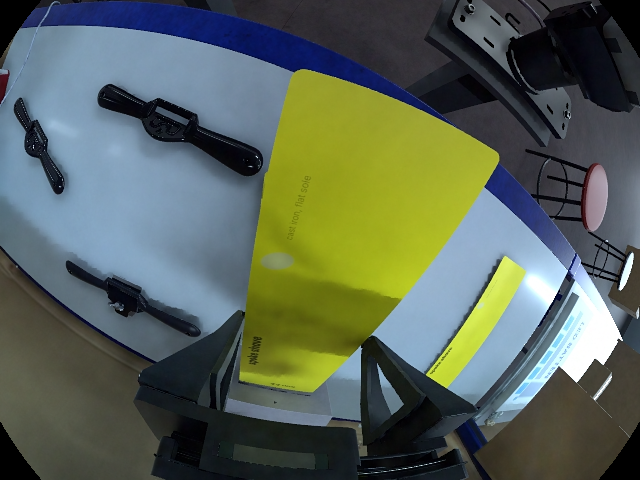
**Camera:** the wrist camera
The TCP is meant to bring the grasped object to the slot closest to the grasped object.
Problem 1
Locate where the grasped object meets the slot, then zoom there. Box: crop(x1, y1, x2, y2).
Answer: crop(90, 70, 460, 440)
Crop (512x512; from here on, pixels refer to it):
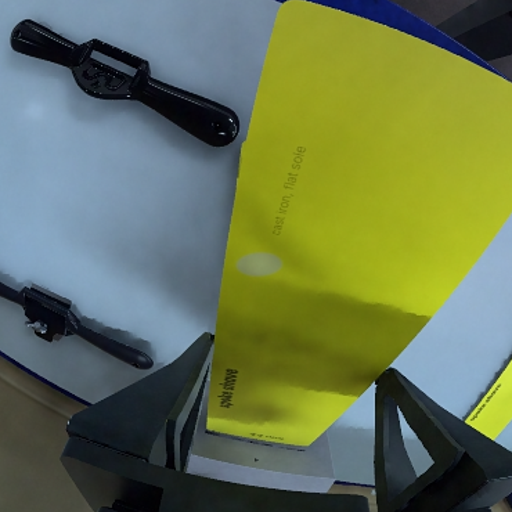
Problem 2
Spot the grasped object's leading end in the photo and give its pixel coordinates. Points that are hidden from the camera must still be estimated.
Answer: [257, 439]
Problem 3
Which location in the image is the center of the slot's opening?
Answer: [256, 442]
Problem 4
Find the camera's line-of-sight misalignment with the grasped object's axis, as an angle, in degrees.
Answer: 17 degrees
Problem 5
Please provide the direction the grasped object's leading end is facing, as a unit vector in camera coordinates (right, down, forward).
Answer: [-0.29, 0.73, 0.62]
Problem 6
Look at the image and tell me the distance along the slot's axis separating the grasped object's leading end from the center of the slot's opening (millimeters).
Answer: 4 mm
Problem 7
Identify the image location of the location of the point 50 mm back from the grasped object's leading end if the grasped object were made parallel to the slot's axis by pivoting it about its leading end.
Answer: [276, 392]
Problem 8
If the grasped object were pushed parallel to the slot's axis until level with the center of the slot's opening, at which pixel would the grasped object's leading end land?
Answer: [256, 442]
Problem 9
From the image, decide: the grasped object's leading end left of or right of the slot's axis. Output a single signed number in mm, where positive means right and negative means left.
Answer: 0
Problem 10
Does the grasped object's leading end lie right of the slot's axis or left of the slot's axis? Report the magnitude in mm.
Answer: 0 mm
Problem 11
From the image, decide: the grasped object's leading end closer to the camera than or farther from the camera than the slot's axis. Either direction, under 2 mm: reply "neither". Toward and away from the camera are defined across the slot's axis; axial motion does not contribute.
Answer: neither
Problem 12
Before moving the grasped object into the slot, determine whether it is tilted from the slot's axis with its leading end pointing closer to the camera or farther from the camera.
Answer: farther
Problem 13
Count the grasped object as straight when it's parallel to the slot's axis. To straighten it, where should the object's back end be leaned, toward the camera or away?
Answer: It should be leaned away from the camera.
